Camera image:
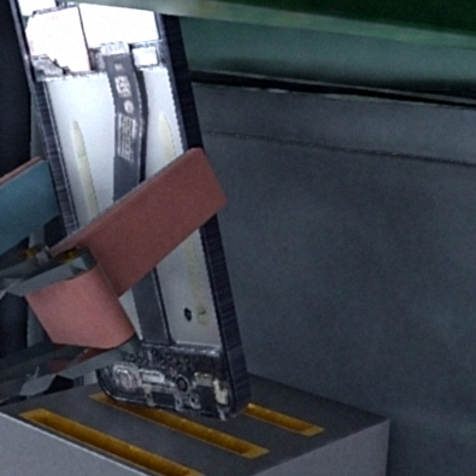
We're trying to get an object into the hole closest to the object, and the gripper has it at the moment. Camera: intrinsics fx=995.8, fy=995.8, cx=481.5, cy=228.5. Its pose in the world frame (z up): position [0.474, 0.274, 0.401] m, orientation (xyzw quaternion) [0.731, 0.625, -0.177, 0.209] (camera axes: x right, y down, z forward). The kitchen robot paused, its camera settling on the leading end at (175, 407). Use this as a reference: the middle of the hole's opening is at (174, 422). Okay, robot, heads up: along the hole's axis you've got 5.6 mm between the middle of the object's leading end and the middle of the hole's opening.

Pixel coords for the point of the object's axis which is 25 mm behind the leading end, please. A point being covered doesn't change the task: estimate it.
(161, 343)
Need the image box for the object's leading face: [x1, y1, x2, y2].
[109, 394, 246, 422]
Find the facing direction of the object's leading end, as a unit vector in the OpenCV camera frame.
[0.13, 0.97, 0.22]
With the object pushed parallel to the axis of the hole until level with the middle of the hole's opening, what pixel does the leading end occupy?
(174, 422)
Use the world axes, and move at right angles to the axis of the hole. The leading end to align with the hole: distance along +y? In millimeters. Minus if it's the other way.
0.0
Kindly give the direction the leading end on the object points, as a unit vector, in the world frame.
[0.98, -0.14, -0.17]
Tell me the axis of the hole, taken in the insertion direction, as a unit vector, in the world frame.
[0.96, -0.29, 0.00]
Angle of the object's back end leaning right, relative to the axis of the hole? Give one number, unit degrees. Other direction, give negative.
-13
